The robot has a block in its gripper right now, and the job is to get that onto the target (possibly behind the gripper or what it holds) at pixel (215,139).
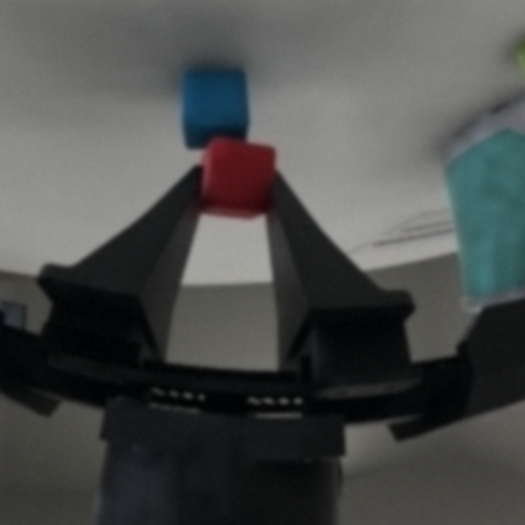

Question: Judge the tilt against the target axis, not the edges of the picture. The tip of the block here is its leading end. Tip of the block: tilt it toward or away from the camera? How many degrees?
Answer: Away, 5°
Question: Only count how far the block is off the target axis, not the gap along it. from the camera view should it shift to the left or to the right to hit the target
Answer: to the left
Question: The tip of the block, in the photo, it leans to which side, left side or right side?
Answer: right
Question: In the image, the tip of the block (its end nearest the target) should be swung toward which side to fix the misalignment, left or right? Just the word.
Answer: left
